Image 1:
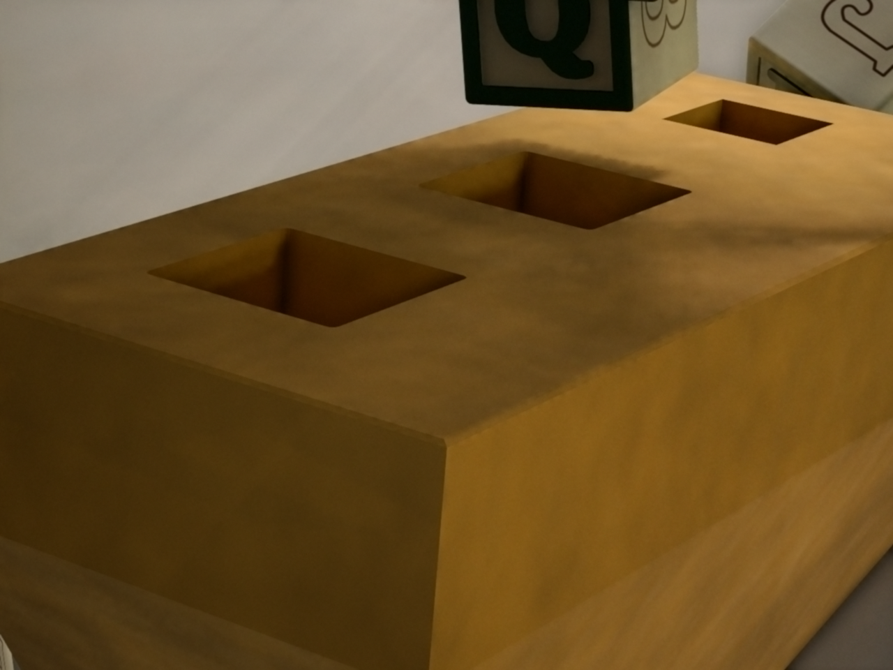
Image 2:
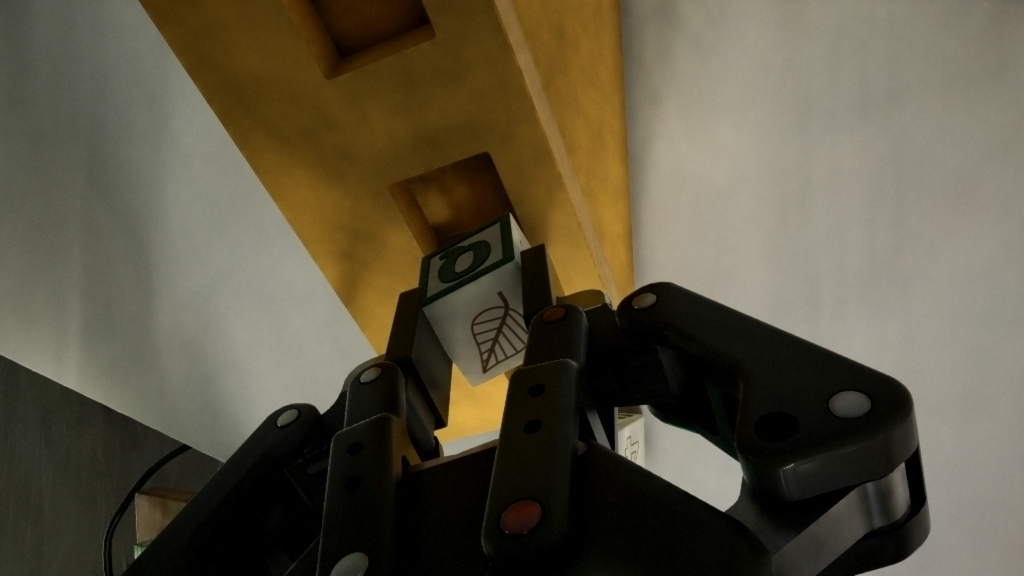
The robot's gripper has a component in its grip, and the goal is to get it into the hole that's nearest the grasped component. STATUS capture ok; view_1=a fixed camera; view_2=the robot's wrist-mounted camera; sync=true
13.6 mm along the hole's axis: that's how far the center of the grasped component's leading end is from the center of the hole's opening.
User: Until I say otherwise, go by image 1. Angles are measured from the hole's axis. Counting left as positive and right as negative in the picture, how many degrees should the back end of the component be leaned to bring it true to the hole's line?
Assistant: -8°
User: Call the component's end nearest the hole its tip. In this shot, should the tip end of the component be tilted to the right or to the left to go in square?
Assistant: It should be tilted to the left.
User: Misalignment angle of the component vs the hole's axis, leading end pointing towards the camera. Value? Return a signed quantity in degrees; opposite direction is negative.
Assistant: -1
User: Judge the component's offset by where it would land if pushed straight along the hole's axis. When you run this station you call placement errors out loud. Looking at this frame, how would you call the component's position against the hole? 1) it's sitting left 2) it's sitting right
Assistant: 2
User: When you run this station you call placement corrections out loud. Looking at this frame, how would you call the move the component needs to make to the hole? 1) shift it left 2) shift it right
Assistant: 1
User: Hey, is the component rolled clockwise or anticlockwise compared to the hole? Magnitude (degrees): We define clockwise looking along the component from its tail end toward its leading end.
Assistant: 8° anticlockwise
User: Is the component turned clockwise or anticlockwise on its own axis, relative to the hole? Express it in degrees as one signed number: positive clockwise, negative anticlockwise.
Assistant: -8
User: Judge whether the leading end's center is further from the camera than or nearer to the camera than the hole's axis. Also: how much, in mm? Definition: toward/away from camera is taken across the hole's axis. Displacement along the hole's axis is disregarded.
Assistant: 15.3 mm further
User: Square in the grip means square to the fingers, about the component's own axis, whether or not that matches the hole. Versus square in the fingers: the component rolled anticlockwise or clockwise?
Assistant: anticlockwise
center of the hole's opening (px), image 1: (556, 188)
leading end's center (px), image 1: (583, 87)
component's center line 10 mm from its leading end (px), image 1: (580, 28)
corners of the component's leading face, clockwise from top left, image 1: (463, 105), (537, 62), (701, 69), (634, 114)
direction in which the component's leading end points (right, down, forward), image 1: [0.07, 0.94, 0.32]
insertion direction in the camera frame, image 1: [-0.08, 0.94, 0.32]
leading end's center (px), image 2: (489, 272)
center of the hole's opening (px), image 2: (458, 214)
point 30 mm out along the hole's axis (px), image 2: (448, 271)
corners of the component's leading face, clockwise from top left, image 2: (419, 257), (508, 209), (557, 287), (472, 329)
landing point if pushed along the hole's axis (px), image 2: (492, 247)
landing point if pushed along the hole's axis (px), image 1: (576, 166)
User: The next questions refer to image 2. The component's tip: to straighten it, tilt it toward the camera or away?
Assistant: Toward, by 7°.
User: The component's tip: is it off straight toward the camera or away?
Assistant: Away, by 7°.
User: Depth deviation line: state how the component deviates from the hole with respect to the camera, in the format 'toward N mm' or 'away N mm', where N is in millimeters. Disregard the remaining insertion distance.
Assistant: away 10.4 mm
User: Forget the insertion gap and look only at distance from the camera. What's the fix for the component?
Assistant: Move it toward the camera.
